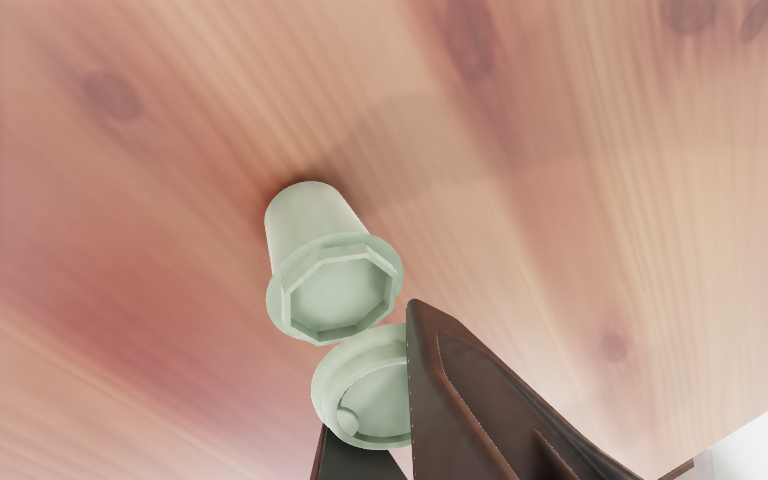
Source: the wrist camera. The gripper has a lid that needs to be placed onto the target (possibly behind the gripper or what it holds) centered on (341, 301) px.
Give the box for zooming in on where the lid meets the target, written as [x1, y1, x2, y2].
[210, 200, 490, 480]
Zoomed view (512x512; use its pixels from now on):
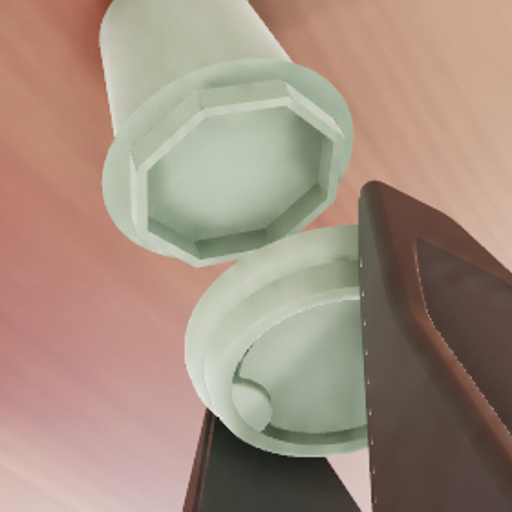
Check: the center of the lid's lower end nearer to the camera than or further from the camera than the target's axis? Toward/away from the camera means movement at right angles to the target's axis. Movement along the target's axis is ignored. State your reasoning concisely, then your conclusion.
Leading end at (330, 331), target at (241, 186)
Gap along the axis ≈ 22.1 mm
Pushed straight on, it lands at (276, 210)
Its miss has a component of 36.9 px further from the camera
Scale that way ≈ 5.08 px/mm
Offset = 36.9 / 5.08 = 7.3 mm
Final answer: further
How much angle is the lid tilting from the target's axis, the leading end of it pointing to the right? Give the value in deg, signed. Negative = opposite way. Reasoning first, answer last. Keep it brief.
Leading end at (330, 331)
10 mm back along its center line: (346, 397)
If it were straight, that would be at (359, 396)
The difference has a component of 12.8 px to the left
At about 8.63 px/mm, that's 12.8 / 8.63 = 1.5 mm
Its back end leans asin(1.5 / 10) = 9° that way, so its leading end points to the right
Final answer: 9
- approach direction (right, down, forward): [-0.33, -0.58, 0.75]
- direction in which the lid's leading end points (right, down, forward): [-0.17, -0.58, 0.80]
